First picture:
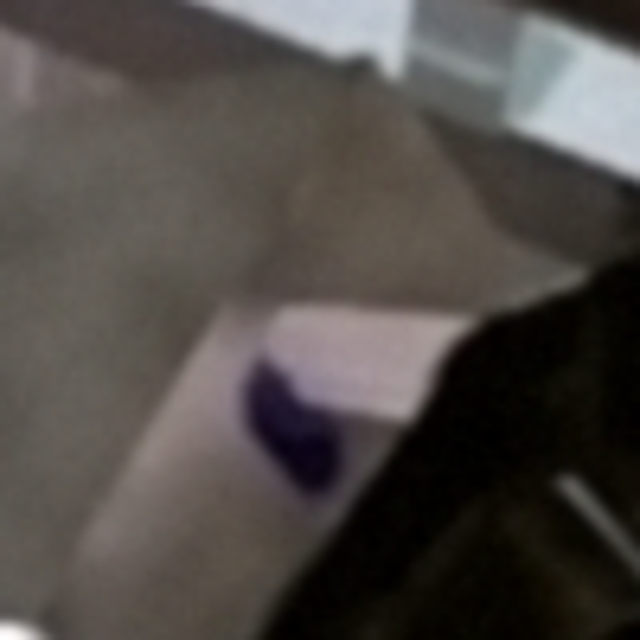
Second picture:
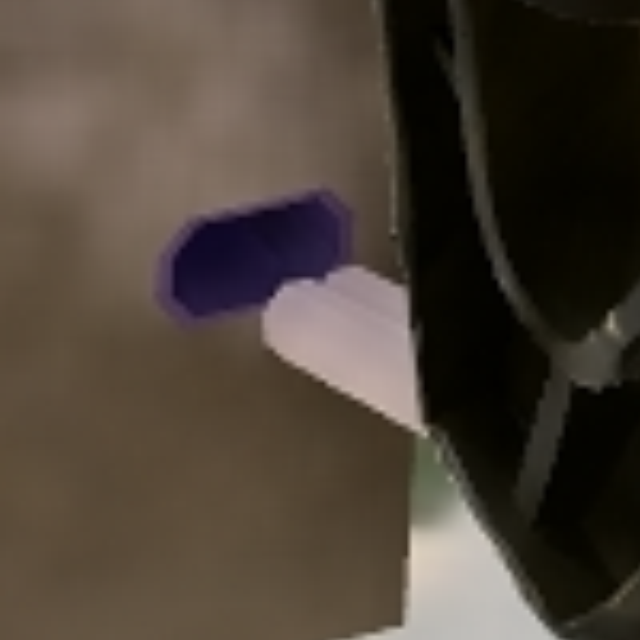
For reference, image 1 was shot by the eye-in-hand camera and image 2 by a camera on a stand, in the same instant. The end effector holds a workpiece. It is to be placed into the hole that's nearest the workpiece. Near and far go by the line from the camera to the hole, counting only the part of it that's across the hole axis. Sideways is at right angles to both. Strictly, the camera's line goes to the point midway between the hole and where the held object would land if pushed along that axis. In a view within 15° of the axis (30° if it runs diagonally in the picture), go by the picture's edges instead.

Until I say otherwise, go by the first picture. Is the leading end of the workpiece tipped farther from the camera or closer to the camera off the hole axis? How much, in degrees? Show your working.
If it were straight, the workpiece would be seen about 48° from end-on
It's seen about 38° from end-on
Its rear end leans 48 - 38 = 10° closer to the camera, so its leading end points farther from the camera
Final answer: 10° farther
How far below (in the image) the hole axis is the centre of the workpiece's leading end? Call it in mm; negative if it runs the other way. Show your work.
Leading end at x=304, y=354, hole at x=294, y=430
Gap along the axis ≈ 0.8 mm
Pushed straight in, it lands at x=290, y=355
Its miss has a component of 75.2 px up in the image
Scale that way ≈ 21.98 px/mm
Offset = 75.2 / 21.98 = 3.4 mm
Final answer: -3.4
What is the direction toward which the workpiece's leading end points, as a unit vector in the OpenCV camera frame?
[-0.70, 0.02, 0.71]
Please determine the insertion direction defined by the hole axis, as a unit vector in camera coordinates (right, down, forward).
[-0.82, 0.13, 0.56]
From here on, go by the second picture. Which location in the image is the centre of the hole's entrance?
x=255, y=258
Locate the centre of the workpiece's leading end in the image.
x=321, y=313
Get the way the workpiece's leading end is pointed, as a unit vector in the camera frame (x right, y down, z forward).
[-0.47, -0.23, 0.85]
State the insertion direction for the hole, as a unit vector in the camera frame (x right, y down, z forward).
[-0.45, -0.44, 0.78]
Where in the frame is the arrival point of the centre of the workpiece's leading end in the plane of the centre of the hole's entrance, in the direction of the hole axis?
x=310, y=302
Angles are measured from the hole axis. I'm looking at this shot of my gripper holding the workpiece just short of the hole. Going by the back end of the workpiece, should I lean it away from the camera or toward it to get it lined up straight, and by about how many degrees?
Away from the camera, 8°
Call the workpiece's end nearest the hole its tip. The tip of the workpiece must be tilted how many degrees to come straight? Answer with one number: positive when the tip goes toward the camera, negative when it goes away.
+8°
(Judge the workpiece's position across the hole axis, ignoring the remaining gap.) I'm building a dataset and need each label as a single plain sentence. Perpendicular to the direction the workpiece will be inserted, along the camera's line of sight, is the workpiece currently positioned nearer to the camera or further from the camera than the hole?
It is positioned further from the camera.
